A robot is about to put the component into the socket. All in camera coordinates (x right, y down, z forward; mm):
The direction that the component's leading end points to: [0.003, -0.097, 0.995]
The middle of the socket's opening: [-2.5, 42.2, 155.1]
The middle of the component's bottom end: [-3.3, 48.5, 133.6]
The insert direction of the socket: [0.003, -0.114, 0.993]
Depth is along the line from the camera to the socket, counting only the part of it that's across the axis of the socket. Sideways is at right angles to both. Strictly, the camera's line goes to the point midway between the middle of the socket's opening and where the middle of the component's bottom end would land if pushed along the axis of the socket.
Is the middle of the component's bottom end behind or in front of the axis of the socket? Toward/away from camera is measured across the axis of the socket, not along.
behind
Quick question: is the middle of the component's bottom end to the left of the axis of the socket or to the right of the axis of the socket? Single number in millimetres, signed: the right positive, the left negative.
-0.5
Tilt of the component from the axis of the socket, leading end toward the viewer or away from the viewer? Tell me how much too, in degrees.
1° away
